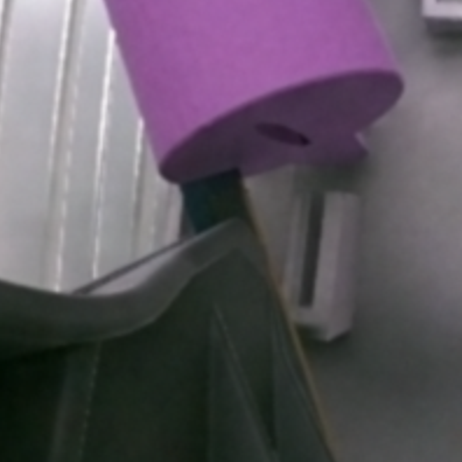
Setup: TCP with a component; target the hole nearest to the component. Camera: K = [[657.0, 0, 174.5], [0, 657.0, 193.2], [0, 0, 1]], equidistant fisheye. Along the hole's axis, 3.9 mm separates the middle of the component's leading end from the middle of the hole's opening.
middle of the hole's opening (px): (285, 135)
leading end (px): (211, 175)
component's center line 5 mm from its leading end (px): (219, 198)
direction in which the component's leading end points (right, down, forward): [-0.34, -0.94, 0.02]
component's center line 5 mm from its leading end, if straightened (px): (219, 197)
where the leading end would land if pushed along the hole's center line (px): (205, 157)

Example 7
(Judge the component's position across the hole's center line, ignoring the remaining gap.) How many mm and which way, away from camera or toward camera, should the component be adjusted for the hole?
5.1 mm away from the camera.

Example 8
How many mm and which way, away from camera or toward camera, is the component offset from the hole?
5.1 mm toward the camera.

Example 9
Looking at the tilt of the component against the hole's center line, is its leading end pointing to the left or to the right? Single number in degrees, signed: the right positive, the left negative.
0

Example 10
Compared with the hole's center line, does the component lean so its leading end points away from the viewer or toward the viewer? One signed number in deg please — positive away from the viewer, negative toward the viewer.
-13

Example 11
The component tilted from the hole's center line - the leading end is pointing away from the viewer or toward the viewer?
toward
